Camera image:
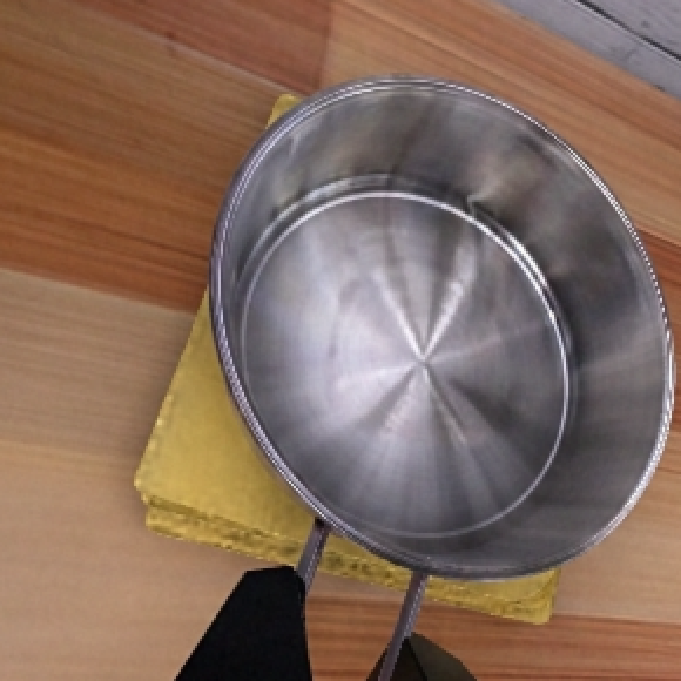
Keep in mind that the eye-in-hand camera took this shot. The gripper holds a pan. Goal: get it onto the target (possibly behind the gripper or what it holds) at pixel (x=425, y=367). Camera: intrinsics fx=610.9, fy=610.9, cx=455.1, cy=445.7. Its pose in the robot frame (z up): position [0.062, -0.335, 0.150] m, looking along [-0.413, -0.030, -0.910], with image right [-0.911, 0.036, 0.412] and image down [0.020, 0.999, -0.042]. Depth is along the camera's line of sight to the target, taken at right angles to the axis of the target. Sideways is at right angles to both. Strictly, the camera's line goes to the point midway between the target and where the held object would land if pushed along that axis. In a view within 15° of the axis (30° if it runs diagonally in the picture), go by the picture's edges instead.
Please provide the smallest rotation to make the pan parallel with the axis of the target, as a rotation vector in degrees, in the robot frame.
[-7, 3, 0]

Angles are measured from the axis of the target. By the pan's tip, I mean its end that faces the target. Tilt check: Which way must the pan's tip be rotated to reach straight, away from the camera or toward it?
The tip must be rotated 6° away from the camera.

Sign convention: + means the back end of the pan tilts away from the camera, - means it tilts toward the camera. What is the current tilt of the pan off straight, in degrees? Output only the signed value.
+6

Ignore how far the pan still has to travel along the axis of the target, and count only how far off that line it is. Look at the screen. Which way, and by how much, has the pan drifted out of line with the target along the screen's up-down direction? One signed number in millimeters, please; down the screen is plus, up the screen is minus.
-1.7 mm

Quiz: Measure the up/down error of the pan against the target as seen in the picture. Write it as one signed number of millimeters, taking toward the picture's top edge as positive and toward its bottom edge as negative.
+1.7 mm

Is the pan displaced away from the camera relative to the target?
No

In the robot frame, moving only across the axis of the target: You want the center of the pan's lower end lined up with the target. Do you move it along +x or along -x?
-x

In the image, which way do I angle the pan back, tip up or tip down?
Tip up

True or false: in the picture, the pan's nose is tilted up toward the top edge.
False

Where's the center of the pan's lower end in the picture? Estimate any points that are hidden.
(422, 360)

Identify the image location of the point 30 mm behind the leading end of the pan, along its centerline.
(486, 317)

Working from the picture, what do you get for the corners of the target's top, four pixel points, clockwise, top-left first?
(280, 80), (632, 275), (548, 613), (122, 502)

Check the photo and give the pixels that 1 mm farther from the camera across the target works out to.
3.6

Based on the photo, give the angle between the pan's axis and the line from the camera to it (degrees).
30°

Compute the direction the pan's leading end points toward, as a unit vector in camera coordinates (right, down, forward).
[-0.46, 0.16, 0.88]

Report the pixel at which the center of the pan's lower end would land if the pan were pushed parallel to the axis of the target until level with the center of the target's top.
(410, 366)

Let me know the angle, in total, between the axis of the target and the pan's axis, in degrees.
7°

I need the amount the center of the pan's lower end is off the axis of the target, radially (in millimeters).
4.0 mm
